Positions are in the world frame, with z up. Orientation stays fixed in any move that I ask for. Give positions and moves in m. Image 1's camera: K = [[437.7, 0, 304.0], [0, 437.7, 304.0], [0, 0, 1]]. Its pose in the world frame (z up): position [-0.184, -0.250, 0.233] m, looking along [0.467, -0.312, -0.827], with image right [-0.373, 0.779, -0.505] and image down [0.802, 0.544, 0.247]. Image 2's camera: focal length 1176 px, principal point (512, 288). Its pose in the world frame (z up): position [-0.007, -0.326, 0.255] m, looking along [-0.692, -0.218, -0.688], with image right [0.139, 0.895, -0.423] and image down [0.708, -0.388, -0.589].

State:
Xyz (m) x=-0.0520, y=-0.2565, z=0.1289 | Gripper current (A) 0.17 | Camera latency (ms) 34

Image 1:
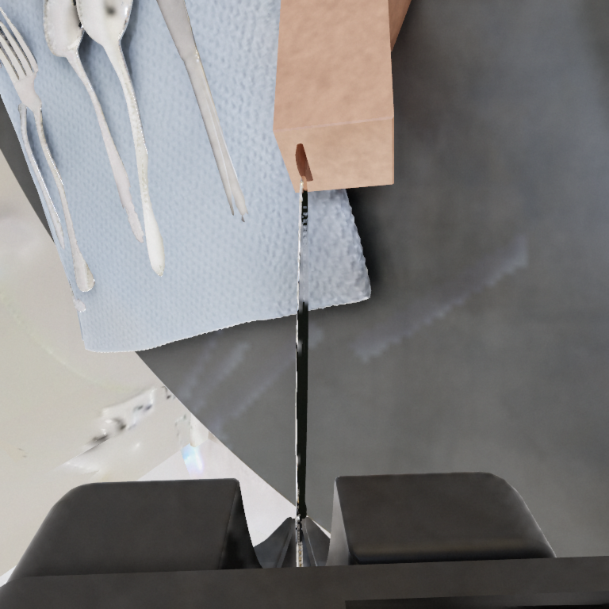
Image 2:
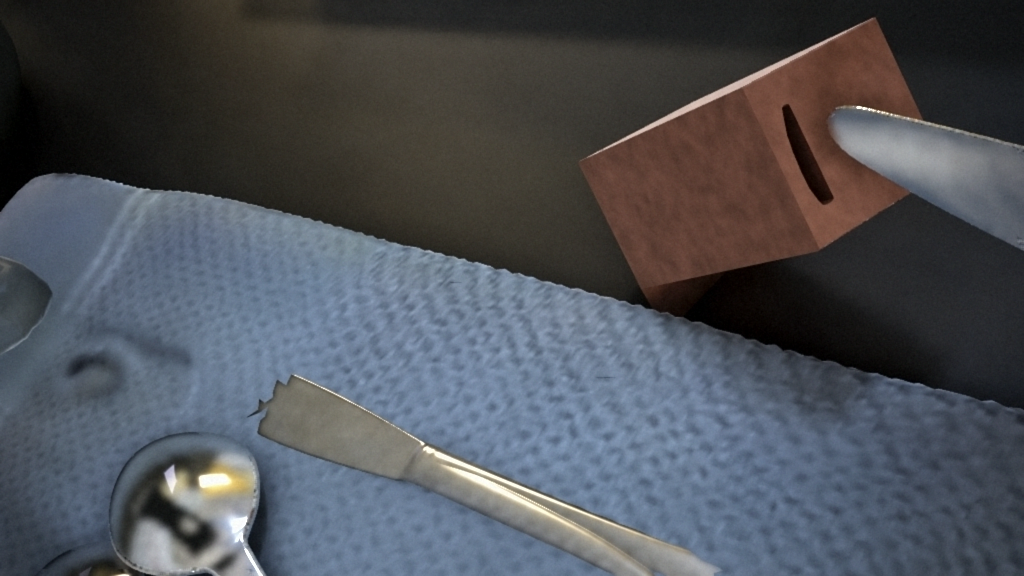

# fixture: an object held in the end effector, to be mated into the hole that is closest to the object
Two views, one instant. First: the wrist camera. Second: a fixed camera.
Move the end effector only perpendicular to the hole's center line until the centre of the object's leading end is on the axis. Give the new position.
x=-0.0488, y=-0.2574, z=0.1262

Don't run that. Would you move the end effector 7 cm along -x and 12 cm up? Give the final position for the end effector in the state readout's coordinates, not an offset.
x=-0.1220, y=-0.2565, z=0.2489

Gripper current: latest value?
0.17 A
